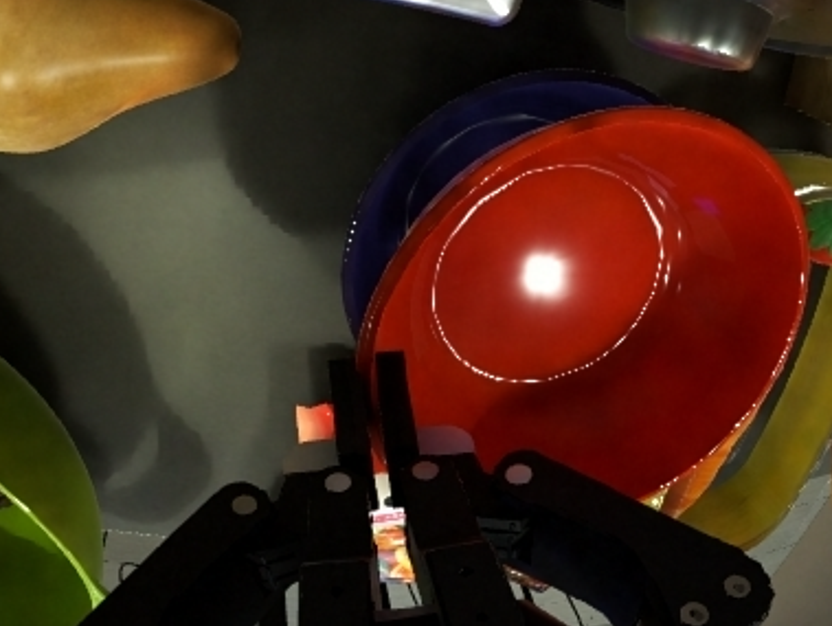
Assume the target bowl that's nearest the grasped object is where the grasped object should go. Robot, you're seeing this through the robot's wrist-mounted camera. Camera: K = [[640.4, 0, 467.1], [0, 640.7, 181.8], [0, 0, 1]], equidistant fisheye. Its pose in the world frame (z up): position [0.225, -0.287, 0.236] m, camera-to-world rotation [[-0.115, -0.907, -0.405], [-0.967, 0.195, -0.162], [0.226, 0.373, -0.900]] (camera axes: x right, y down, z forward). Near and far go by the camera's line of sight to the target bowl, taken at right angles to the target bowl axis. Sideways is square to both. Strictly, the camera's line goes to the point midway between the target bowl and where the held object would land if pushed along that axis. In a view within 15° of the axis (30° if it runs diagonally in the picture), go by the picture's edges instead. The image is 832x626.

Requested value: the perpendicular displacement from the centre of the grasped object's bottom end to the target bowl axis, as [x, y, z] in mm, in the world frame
[-0.4, -0.3, 0.0]
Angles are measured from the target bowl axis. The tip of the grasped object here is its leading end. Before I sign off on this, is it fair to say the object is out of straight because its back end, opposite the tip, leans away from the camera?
No
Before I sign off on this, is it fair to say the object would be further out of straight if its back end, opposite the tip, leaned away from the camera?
No
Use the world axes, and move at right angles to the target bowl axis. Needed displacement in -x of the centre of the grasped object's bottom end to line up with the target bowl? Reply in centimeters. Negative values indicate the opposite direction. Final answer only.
0.04
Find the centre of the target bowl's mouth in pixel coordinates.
(548, 272)
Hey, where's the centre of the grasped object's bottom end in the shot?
(553, 280)
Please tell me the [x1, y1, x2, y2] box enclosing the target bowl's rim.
[351, 80, 714, 418]
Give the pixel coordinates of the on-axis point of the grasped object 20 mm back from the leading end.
(576, 310)
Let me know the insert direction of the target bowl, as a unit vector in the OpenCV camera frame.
[-0.23, -0.37, 0.90]
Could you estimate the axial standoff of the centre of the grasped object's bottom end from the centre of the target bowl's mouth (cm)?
0.60
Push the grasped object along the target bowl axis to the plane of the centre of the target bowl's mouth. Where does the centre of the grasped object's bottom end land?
(547, 271)
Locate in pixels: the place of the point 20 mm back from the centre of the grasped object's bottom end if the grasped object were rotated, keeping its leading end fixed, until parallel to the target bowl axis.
(575, 312)
